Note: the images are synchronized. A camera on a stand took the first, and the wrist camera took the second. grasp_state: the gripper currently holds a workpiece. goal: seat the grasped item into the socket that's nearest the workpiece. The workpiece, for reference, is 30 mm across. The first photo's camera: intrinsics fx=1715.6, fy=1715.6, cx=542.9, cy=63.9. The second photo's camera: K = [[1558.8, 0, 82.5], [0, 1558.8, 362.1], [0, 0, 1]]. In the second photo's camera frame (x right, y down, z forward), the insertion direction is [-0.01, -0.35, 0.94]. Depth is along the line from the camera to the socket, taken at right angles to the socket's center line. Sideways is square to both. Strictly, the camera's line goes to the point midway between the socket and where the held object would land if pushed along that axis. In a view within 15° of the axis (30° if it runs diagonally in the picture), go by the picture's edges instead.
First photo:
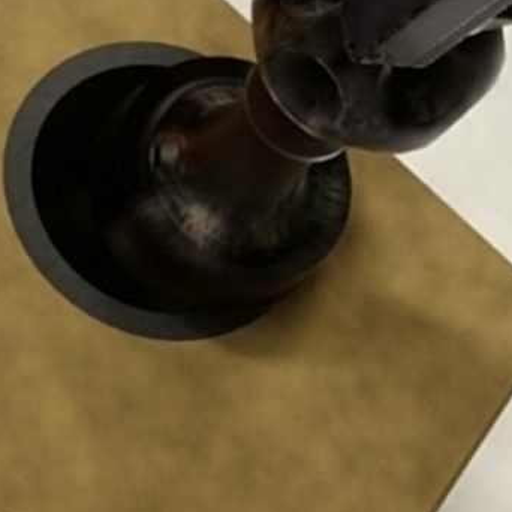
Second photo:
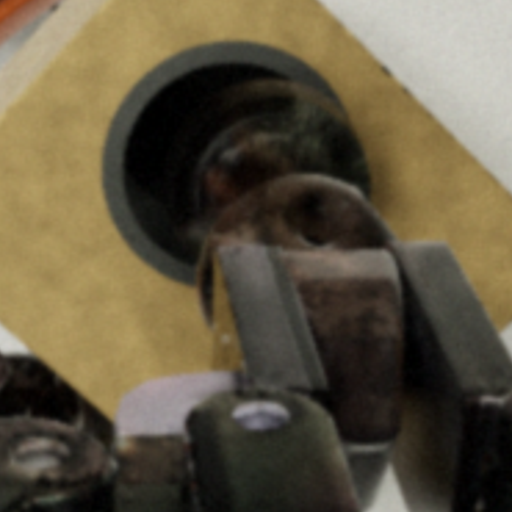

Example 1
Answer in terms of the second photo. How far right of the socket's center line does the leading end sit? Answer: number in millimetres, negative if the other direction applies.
4.0
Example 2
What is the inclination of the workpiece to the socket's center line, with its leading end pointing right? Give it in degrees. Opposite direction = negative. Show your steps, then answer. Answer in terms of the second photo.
Leading end at (263,179)
50 mm back along its center line: (318,282)
If it were straight, that would be at (314,281)
The difference has a component of 2.7 px right
At about 8.59 px/mm, that's 2.7 / 8.59 = 0.3 mm
Its tail end leans asin(0.3 / 50) = 0° that way
So: 0
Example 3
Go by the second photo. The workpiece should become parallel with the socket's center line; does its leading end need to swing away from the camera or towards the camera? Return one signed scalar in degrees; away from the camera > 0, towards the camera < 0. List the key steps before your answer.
Leading end at (263,179)
50 mm back along its center line: (318,282)
If it were straight, that would be at (314,281)
The difference has a component of 2.5 px away from the camera
At about 7.99 px/mm, that's 2.5 / 7.99 = 0.3 mm
Its tail end leans asin(0.3 / 50) = 0° that way
So: 0
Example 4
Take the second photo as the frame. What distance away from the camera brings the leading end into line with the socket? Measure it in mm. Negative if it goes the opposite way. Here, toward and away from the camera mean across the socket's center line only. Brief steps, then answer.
The second photo: leading end at (263,179), socket at (229,169)
The first photo: leading end at (209,196), socket at (165,185)
Let g be the gap along the axis, d the offset away from the second photo's camera, and s the offset to the right in the second photo
s ≈ 4.0 mm
In the second photo it looks 3.4 mm out along the axis: 0.25 g + 0.97 d - 0.03 s = 3.4
In the first photo it looks 2.4 mm out along the axis: 0.51 g - 0.31 d + 0.8 s = 2.4
Solving: g = 0.6 mm, d = 3.5 mm
So: -3.5
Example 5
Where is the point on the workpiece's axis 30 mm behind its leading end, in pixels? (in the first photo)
(318,89)
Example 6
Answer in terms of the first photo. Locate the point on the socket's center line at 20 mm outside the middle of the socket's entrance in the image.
(231,114)
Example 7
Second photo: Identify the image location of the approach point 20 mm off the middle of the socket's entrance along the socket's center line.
(243,204)
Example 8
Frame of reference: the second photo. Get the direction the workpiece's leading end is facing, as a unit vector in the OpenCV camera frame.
[-0.02, -0.35, 0.94]
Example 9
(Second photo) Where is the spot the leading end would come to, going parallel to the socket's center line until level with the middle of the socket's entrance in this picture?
(263,178)
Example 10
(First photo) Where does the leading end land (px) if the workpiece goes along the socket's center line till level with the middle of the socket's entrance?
(207,198)
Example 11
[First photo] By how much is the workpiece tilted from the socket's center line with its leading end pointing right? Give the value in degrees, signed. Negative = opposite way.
0
